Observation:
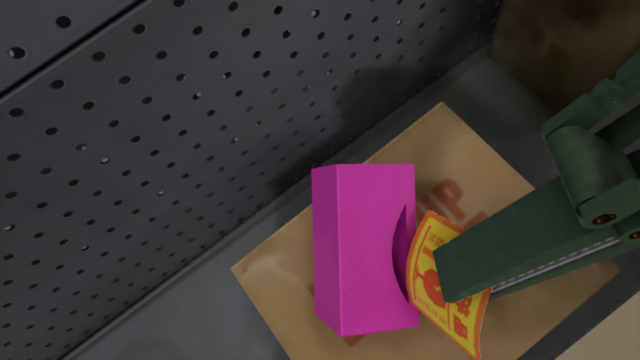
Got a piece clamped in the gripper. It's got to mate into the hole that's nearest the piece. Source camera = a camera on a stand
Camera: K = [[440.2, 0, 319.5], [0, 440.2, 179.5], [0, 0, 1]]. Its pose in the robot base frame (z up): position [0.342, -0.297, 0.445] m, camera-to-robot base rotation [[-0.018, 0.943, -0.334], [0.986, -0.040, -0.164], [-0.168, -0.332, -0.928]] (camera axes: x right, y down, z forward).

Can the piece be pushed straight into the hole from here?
Not yet. Tilt the piece's back end 16 degrees toward the top of the picture and 13 degrees toward the viewer, pivoting on its leading end. Then guide it straight in.

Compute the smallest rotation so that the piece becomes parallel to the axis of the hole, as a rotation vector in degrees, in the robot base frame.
[9, -17, 6]

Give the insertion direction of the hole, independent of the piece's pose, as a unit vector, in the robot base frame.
[-0.28, -0.46, -0.84]

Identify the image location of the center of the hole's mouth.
(399,254)

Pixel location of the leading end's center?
(413,257)

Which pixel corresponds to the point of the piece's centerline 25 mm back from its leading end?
(445,281)

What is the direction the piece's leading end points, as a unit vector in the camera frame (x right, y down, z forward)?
[-0.41, -0.29, 0.87]

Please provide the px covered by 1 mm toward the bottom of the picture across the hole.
1.9

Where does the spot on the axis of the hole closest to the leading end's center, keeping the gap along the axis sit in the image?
(414,258)

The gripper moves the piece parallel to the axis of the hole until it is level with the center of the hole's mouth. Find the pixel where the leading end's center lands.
(398,253)

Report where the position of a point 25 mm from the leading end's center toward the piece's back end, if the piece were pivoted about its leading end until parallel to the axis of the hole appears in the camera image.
(441,265)
